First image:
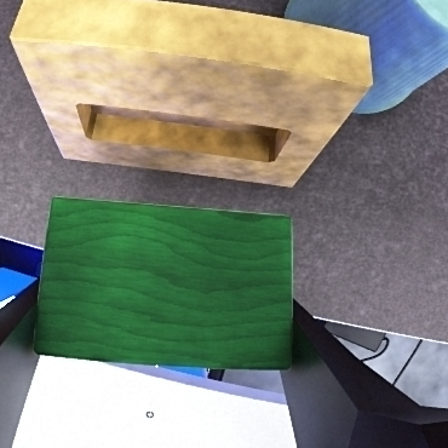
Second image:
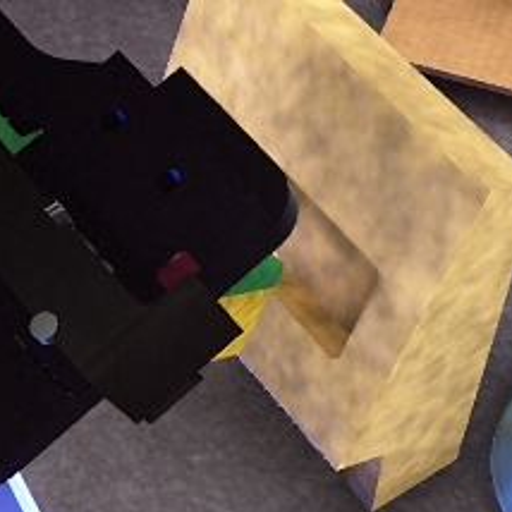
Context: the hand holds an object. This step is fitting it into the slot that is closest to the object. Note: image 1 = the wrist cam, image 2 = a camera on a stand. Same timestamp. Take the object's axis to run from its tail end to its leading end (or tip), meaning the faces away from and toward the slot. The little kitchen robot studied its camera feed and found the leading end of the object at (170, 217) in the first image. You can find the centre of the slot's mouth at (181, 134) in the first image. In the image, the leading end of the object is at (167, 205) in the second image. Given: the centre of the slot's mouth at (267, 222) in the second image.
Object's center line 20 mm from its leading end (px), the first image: (166, 280)
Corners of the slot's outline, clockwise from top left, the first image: (74, 102), (293, 130), (273, 163), (86, 139)
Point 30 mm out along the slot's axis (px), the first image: (171, 213)
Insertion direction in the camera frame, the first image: [0.11, -0.95, 0.29]
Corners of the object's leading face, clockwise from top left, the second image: (92, 56), (290, 266), (242, 356), (59, 151)
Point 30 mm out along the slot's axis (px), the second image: (169, 235)
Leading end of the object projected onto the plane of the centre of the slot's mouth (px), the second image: (280, 193)
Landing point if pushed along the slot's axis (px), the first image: (183, 122)
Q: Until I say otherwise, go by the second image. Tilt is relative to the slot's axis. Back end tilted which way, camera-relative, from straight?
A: Toward the camera.
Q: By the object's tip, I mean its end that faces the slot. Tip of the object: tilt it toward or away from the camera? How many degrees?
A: Toward, 4°
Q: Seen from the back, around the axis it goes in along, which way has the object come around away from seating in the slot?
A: Clockwise
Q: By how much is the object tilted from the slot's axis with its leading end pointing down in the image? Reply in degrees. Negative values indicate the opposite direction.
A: -1
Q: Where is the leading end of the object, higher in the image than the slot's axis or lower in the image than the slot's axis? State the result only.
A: Higher
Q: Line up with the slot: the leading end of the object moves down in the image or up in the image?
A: Down
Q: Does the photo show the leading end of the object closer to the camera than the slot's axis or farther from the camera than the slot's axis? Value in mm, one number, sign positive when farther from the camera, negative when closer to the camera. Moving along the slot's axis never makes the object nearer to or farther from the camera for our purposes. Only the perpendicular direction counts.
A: -6.2
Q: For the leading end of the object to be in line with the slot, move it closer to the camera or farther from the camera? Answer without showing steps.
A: Farther
